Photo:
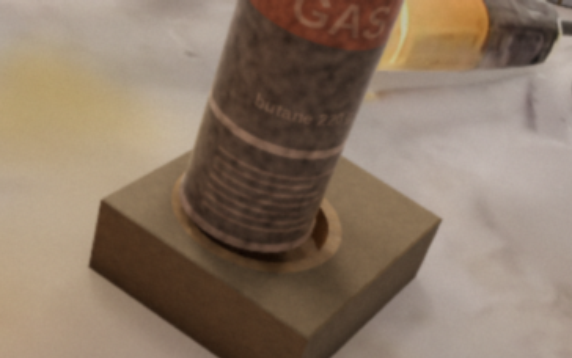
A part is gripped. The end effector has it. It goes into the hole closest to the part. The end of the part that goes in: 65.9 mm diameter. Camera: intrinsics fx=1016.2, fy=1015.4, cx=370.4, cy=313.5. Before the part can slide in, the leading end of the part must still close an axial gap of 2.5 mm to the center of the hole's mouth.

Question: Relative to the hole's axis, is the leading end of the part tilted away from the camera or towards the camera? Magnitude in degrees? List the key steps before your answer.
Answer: If it were straight, the part would be seen about 54° from end-on
It's seen about 54° from end-on
Its upper end leans 54 - 54 = 0°
Answer: 0°
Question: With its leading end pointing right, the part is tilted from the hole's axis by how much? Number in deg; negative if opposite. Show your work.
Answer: Leading end at (247, 206)
50 mm back along its center line: (277, 121)
If it were straight, that would be at (273, 120)
The difference has a component of 3.9 px right
At about 2.27 px/mm, that's 3.9 / 2.27 = 1.7 mm
Its upper end leans asin(1.7 / 50) = 2° that way, so its leading end points left
Answer: -2
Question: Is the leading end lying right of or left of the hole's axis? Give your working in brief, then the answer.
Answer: Leading end at (247, 206), hole at (258, 212)
Gap along the axis ≈ 2.5 mm
Pushed straight in, it lands at (246, 210)
Its miss has a component of 12.7 px left
Scale that way ≈ 2.11 px/mm
Offset = 12.7 / 2.11 = 6.0 mm
Answer: left
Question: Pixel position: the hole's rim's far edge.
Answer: (270, 173)
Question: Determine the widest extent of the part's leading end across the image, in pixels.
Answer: 140
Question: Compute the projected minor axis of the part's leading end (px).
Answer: 81
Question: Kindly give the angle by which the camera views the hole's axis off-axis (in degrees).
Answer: 53
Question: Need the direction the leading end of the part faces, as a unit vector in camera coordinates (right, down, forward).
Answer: [-0.35, 0.70, 0.63]
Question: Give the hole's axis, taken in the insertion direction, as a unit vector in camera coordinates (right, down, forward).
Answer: [-0.31, 0.70, 0.64]
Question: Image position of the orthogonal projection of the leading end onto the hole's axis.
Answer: (259, 209)
